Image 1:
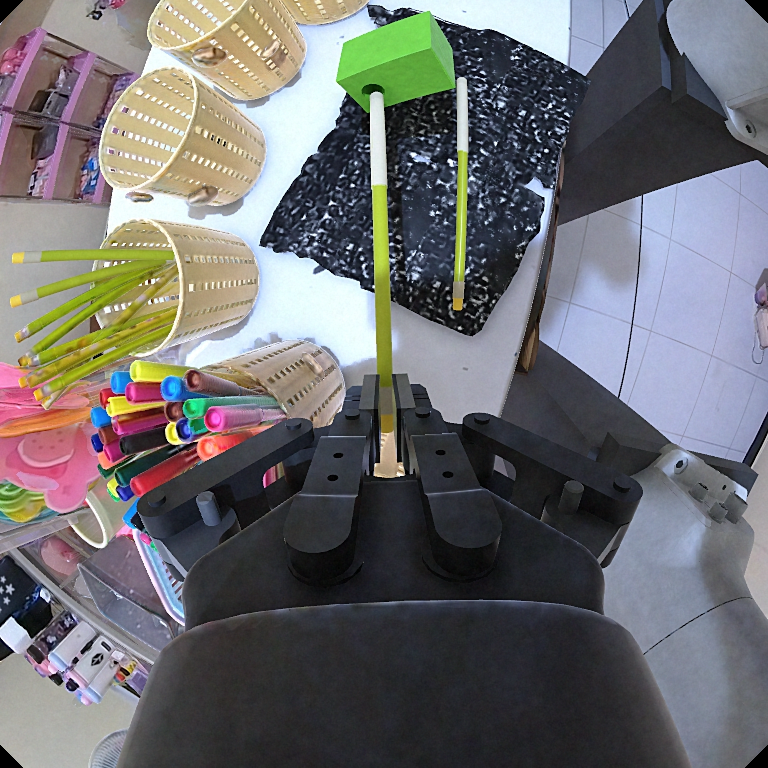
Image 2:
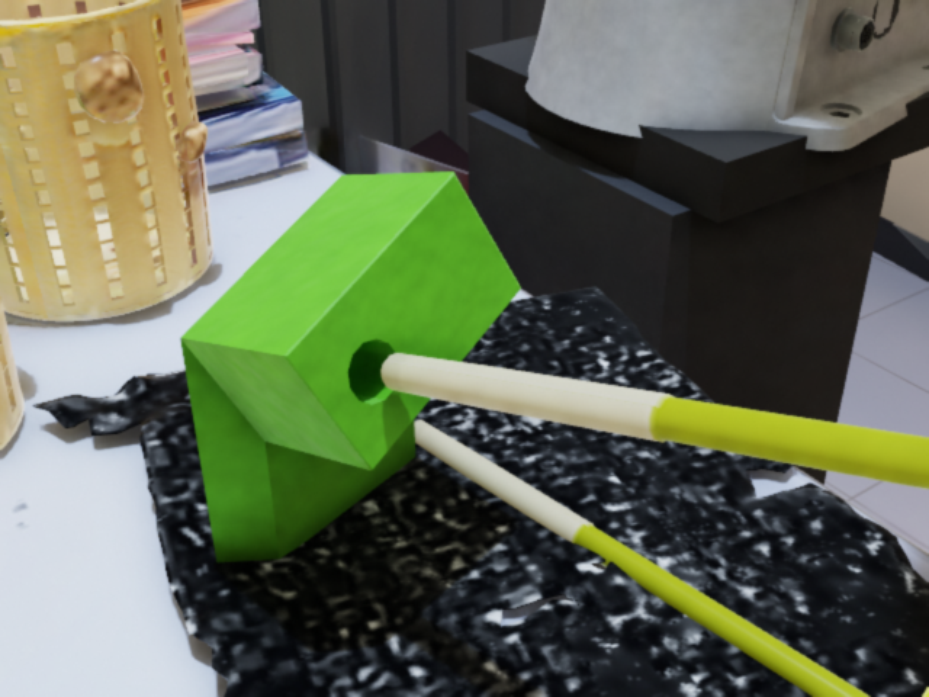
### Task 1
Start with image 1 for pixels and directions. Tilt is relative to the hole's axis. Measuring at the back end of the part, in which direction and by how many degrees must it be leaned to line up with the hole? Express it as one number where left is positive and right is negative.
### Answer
+5°

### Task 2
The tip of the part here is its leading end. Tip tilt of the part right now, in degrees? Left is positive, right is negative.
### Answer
+5°

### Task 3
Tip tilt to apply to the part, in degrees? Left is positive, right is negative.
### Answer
-5°

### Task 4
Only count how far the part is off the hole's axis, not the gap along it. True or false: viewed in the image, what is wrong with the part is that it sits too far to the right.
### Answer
True

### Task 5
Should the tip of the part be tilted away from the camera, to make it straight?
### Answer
Yes
